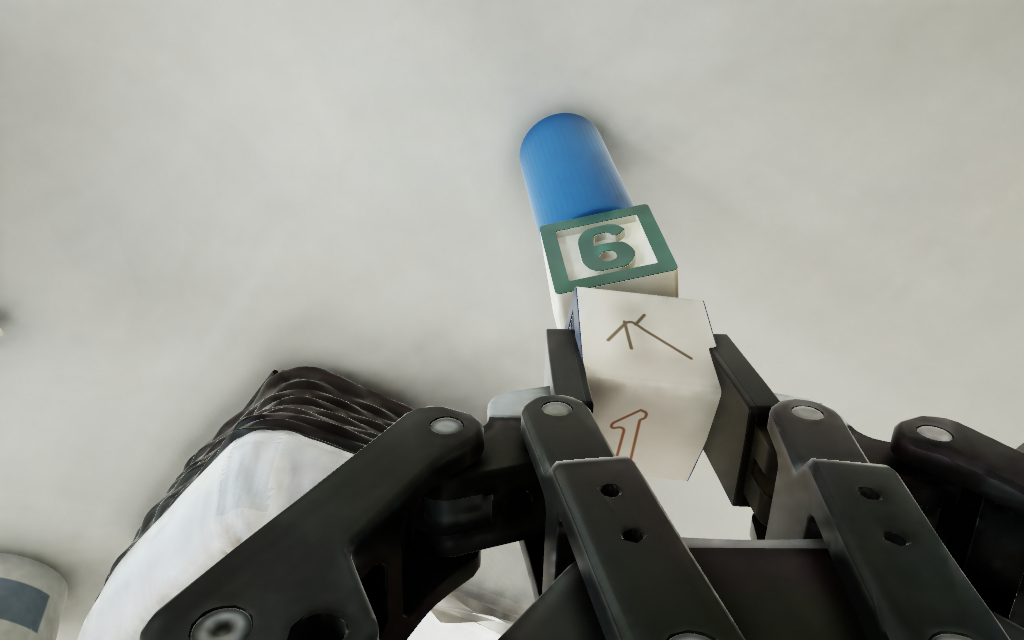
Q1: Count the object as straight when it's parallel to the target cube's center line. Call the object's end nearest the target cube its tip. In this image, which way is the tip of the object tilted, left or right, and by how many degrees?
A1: Right, 6 degrees
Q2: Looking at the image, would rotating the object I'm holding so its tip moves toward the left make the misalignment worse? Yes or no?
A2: No
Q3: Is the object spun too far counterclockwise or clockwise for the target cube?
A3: Clockwise
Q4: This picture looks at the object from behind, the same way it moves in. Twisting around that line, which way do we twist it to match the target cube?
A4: Counterclockwise.
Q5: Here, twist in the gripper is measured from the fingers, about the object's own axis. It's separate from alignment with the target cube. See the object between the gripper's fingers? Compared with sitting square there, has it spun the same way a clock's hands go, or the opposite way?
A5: It has spun the same way as a clock's hands, by 6°.
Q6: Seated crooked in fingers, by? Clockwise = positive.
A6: +6°
